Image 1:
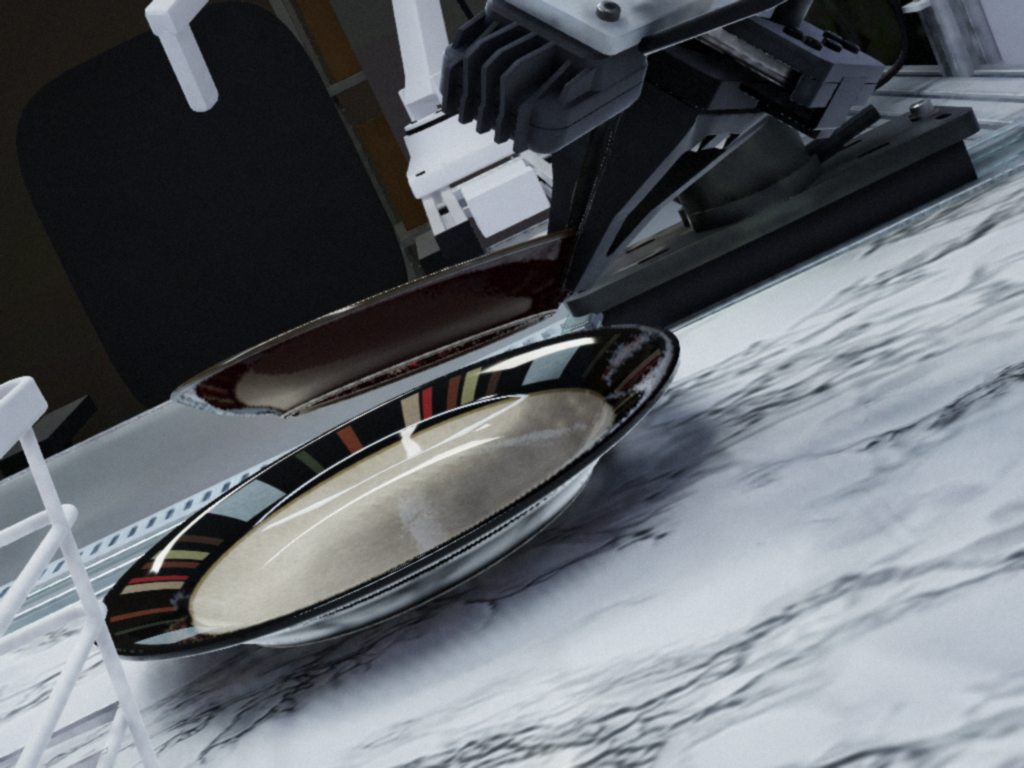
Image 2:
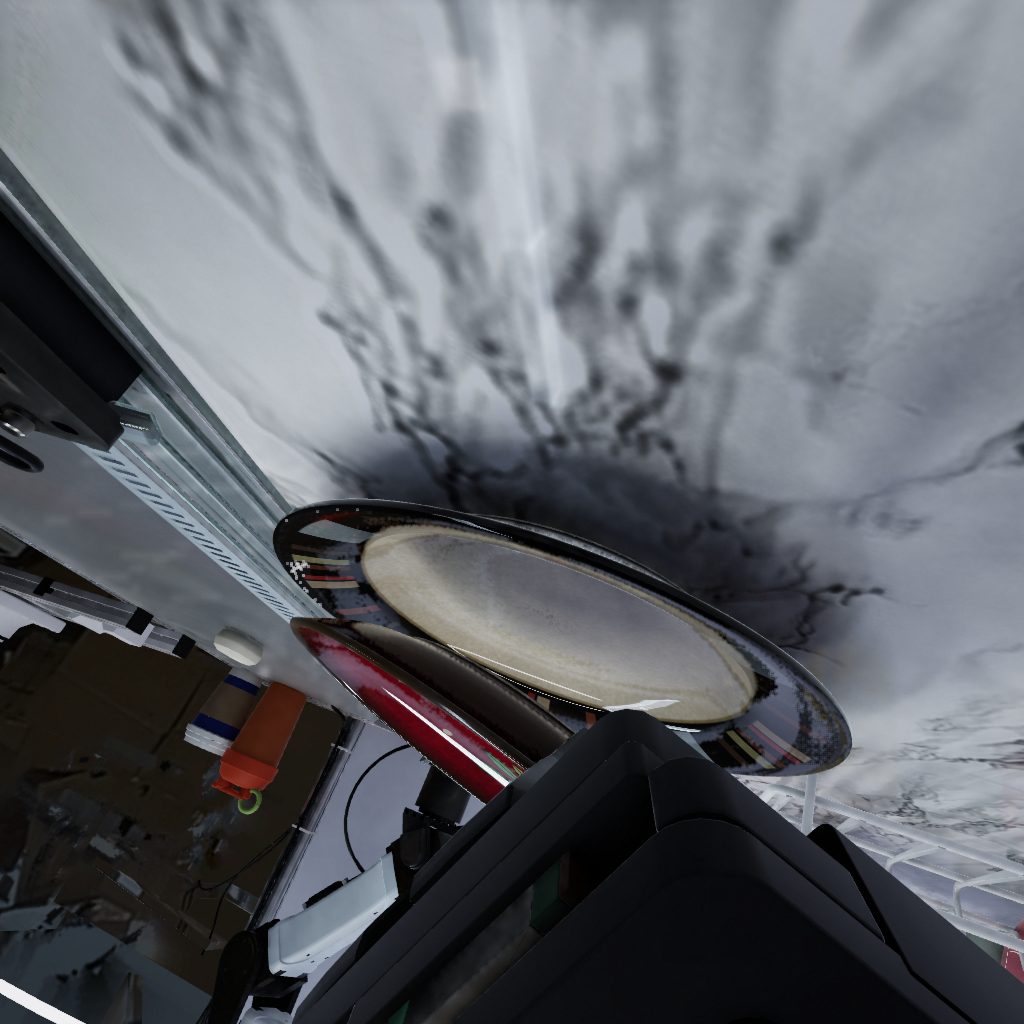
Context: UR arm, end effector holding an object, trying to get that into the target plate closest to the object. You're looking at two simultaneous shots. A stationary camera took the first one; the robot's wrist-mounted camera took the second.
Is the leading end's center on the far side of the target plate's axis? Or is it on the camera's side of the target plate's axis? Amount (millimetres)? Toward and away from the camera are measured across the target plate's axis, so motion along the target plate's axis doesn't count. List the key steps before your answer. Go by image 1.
Image 1: leading end at (421, 366), target plate at (383, 470)
Image 2: leading end at (521, 730), target plate at (534, 666)
Let g be the gap along the axis, d the offset away from image 1's camera, and s the offset to the right in image 1
s ≈ 27.7 mm
In image 1 it looks 25.7 mm out along the axis: 0.97 g + 0.23 d - 0.01 s = 25.7
In image 2 it looks 3.0 mm across the axis (right is positive): -0.95 d - 0.31 s = 3.0
Solving: g = 29.7 mm, d = -12.2 mm
=> 12.2 mm to the camera's side
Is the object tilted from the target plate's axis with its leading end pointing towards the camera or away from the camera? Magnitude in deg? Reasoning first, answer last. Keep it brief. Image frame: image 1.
If it were straight, the object would be seen about 79° from end-on
It's seen about 93° from end-on
Its back end leans 93 - 79 = 14° away from the camera, so its leading end points towards the camera
=> 14° towards
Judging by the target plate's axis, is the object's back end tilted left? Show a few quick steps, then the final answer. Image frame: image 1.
Leading end at (421, 366)
20 mm back along its center line: (399, 311)
If it were straight, that would be at (395, 314)
The difference has a component of 5.6 px right
At about 2.95 px/mm, that's 5.6 / 2.95 = 1.9 mm
Its back end leans asin(1.9 / 20) = 5° that way, so its leading end points left
=> No
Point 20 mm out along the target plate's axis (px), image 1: (358, 420)
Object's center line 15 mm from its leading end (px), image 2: (495, 769)
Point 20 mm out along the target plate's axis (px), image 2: (517, 715)
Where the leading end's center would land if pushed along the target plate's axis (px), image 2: (549, 649)
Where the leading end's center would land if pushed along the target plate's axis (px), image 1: (458, 442)
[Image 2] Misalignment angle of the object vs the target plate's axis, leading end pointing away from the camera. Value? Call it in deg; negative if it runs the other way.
+1
